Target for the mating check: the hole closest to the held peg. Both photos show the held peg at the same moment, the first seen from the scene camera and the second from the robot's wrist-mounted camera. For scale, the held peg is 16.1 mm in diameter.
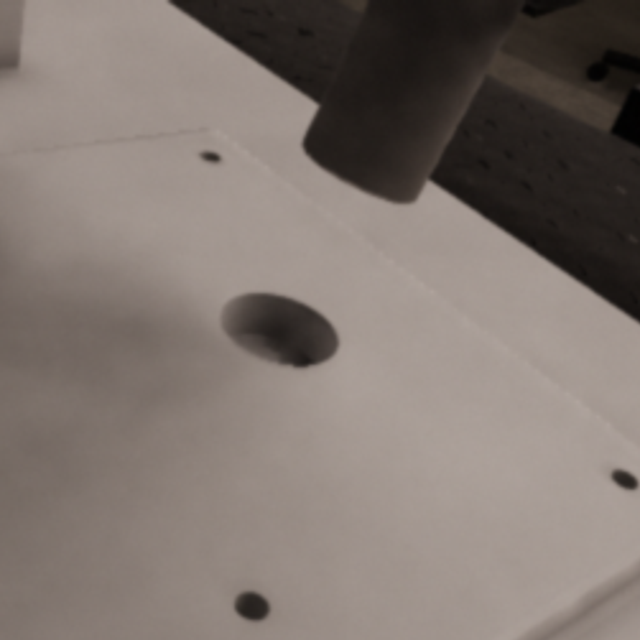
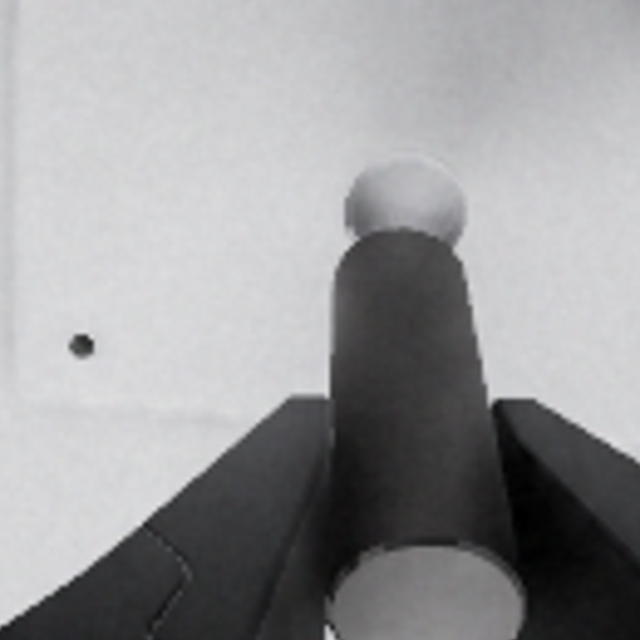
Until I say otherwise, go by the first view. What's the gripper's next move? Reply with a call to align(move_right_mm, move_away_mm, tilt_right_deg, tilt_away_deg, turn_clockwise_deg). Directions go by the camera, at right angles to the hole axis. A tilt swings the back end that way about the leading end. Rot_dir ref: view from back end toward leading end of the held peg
align(-3.4, -0.4, -8, -11, 0)
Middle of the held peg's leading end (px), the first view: x=357, y=174
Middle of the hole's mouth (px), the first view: x=279, y=327
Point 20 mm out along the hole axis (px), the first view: x=321, y=199
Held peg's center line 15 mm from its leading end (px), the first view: x=417, y=57
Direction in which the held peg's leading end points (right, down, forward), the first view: [-0.40, 0.77, 0.51]
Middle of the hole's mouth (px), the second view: x=405, y=213
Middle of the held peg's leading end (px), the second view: x=398, y=284
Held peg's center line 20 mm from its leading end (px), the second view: x=407, y=387
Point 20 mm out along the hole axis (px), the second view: x=417, y=255
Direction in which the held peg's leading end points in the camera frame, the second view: [0.02, -0.48, 0.88]
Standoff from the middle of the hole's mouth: 24 mm
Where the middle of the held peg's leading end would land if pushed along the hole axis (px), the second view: x=387, y=228
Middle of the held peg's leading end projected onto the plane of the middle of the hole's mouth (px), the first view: x=302, y=333
